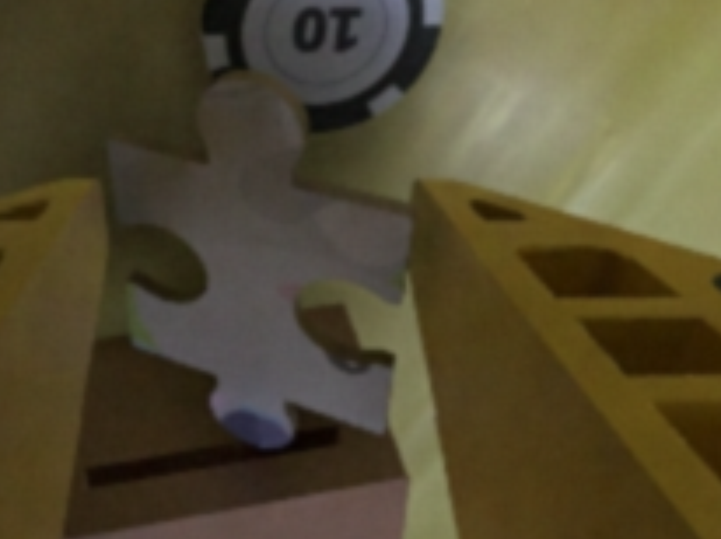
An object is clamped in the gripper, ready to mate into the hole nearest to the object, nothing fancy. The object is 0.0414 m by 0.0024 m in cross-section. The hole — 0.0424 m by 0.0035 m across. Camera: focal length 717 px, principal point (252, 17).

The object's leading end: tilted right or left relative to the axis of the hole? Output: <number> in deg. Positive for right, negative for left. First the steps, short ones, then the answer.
Leading end at (253, 436)
50 mm back along its center line: (252, 206)
If it were straight, that would be at (247, 192)
The difference has a component of 3.8 px right
At about 7.47 px/mm, that's 3.8 / 7.47 = 0.5 mm
Its back end leans asin(0.5 / 50) = 1° that way, so its leading end points left
=> -1

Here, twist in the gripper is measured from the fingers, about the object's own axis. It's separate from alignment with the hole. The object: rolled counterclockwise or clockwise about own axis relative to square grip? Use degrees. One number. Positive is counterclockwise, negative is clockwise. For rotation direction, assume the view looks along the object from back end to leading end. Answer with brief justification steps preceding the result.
Across its leading end, its midline runs from (229, 427) to (278, 446)
Square in the fingers, that would run from (227, 437) to (280, 436)
So it's rolled about 22° clockwise
=> -22

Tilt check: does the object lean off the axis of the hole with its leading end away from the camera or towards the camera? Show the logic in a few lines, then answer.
Leading end at (253, 436)
50 mm back along its center line: (252, 206)
If it were straight, that would be at (247, 192)
The difference has a component of 14.4 px towards the camera
At about 4.86 px/mm, that's 14.4 / 4.86 = 3.0 mm
Its back end leans asin(3.0 / 50) = 3° that way, so its leading end points away from the camera
=> Away

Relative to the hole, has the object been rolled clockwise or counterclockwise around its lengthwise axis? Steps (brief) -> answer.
Across its leading end, its midline runs from (229, 427) to (278, 446)
Matched to the hole, that would run from (227, 441) to (279, 432)
So it's rolled about 31° clockwise
=> Clockwise

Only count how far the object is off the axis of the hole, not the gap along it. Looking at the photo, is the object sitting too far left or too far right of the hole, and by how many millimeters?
Too far right, 6.4 mm

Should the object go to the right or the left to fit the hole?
It should go to the left.

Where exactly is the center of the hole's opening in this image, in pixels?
(215, 456)

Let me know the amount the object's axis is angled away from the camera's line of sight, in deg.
32 degrees

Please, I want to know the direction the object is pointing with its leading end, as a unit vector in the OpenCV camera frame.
[0.00, 0.88, 0.47]

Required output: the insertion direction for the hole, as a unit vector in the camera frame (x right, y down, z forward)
[0.02, 0.91, 0.42]

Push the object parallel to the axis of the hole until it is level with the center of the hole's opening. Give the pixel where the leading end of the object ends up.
(254, 446)

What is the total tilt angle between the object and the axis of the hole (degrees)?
3 degrees
